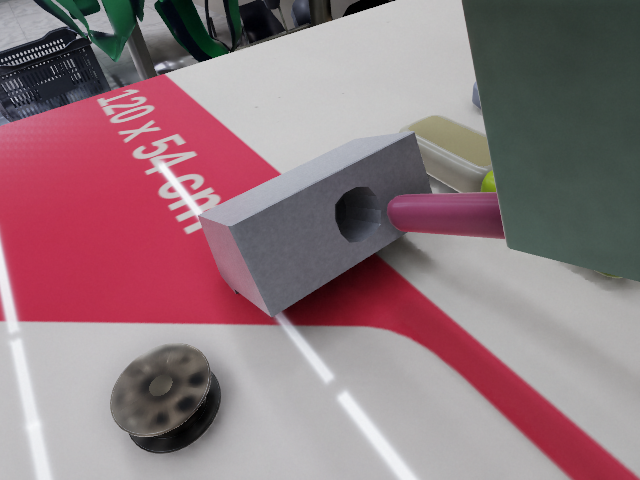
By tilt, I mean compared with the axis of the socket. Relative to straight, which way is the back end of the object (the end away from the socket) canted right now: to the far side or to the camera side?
Far side

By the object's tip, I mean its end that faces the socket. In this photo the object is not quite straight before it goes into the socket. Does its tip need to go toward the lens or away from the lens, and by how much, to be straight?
Away from the lens, 4°

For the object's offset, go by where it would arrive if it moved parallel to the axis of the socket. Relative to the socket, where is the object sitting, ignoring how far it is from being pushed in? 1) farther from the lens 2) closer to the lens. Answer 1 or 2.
1

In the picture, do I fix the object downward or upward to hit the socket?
Fix it downward in the picture.

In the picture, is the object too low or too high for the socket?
It's too high in the picture.

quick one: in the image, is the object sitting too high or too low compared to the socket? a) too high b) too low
a

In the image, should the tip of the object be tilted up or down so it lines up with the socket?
up

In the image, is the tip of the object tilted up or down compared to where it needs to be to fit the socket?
down

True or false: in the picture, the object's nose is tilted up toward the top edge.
False
